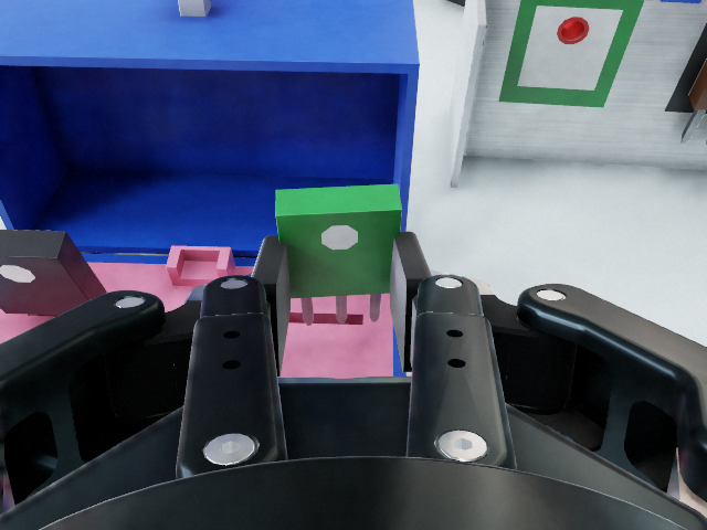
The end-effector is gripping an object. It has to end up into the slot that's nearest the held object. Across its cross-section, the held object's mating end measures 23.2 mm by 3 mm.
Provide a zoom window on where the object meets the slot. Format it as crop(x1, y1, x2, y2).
crop(230, 180, 450, 400)
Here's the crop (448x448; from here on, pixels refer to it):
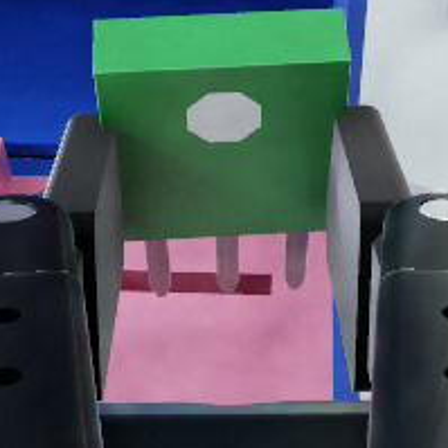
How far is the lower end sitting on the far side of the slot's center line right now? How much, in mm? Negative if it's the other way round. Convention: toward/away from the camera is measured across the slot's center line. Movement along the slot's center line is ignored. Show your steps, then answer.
Lower end at (228, 290), slot at (193, 282)
Gap along the axis ≈ 8.0 mm
Pushed straight in, it lands at (228, 318)
Its miss has a component of 37.4 px toward the camera
Scale that way ≈ 5.39 px/mm
Offset = 37.4 / 5.39 = 6.9 mm
So: -6.9
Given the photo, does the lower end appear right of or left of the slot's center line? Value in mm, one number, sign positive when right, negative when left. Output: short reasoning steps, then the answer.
Lower end at (228, 290), slot at (193, 282)
Gap along the axis ≈ 8.0 mm
Pushed straight in, it lands at (228, 318)
Its miss has a component of 33.5 px right
Scale that way ≈ 6.37 px/mm
Offset = 33.5 / 6.37 = 5.3 mm
So: 5.3
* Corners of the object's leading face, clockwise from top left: (156, 289), (299, 281), (300, 291), (156, 299)
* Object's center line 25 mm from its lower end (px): (225, 189)
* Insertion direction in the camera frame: [0.00, 0.62, 0.79]
